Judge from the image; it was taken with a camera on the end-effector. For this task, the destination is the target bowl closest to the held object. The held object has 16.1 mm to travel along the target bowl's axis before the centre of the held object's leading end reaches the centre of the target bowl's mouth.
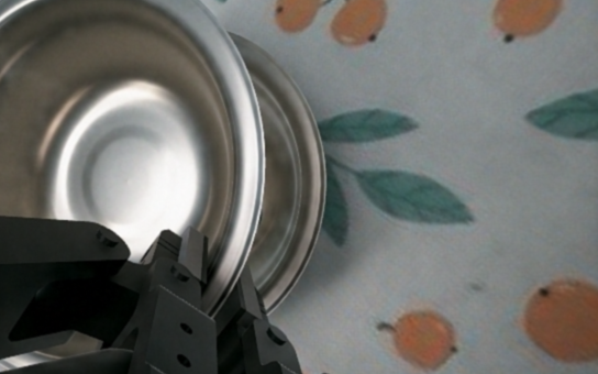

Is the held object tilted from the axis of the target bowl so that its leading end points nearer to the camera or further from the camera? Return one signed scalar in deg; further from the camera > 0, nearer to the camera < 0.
6

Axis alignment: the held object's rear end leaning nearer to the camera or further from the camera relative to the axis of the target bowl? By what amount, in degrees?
6° nearer

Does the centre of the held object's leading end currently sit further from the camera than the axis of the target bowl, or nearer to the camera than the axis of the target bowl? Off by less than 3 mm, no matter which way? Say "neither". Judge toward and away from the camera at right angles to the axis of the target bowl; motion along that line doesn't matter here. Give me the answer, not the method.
Further

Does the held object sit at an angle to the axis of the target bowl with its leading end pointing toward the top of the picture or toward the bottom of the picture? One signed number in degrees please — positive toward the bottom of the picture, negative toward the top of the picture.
1

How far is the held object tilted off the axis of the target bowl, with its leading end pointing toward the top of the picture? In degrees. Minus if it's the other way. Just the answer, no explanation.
-1

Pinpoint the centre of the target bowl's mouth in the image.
(164, 186)

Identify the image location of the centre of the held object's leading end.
(129, 180)

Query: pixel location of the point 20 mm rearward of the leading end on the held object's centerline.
(101, 176)

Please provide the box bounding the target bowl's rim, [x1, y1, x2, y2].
[59, 43, 303, 331]

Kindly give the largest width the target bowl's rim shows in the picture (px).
288

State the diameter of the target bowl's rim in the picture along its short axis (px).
244

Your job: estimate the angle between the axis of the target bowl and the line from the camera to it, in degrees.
32

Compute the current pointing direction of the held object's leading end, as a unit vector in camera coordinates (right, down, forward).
[0.42, 0.04, 0.91]

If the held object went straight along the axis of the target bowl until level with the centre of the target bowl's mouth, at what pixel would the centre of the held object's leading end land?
(152, 183)

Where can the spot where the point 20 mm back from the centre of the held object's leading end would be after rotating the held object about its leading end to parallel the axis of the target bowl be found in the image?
(96, 177)

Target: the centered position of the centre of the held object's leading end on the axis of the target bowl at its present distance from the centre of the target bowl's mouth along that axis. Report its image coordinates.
(142, 184)
